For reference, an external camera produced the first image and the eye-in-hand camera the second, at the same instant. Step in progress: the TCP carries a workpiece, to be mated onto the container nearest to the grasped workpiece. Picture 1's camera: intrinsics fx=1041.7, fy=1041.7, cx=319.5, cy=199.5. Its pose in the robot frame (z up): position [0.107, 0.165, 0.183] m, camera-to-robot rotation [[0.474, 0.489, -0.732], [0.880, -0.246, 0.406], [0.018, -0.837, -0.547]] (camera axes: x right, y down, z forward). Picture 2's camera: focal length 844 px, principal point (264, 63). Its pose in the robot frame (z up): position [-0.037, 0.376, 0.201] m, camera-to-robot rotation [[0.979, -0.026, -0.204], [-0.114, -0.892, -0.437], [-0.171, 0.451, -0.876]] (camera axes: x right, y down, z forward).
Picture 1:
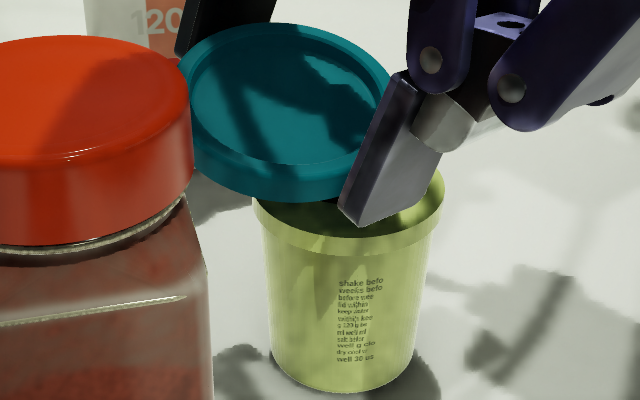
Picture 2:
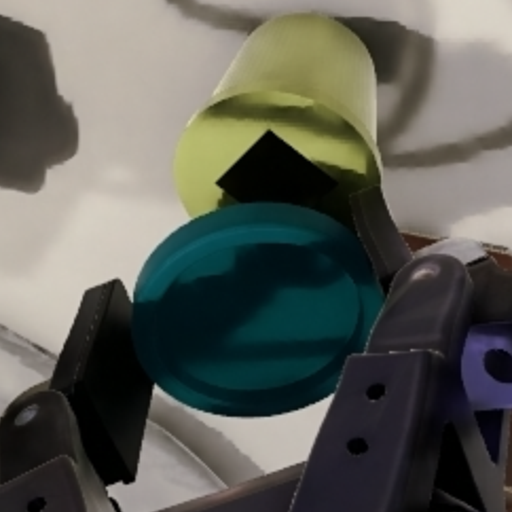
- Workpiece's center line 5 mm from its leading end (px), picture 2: (259, 320)
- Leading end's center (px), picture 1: (283, 118)
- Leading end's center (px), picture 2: (256, 303)
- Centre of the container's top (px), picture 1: (348, 182)
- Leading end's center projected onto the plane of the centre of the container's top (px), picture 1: (283, 193)
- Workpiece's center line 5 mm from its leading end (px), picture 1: (286, 101)
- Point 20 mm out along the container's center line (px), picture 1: (351, 107)
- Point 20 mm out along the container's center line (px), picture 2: (259, 242)
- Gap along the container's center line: 19.9 mm
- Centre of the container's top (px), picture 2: (275, 183)
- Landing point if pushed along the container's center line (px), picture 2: (272, 241)
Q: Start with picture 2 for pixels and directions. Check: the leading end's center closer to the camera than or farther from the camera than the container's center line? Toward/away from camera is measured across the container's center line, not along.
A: Farther
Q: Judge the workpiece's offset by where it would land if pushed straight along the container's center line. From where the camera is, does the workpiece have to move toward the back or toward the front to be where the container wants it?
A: front
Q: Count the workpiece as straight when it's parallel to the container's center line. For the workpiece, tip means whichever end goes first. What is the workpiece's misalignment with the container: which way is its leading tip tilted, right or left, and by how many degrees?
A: Left, 15 degrees
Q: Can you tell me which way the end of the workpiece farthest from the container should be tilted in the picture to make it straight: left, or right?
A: Left
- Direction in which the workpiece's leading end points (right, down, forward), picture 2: [-0.10, -0.45, 0.89]
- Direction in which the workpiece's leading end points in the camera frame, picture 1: [-0.13, 0.67, 0.73]
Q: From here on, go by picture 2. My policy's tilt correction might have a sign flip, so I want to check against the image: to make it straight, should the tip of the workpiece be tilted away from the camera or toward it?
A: The tip should be tilted toward the camera.
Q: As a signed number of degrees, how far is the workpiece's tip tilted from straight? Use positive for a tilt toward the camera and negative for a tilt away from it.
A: -4°
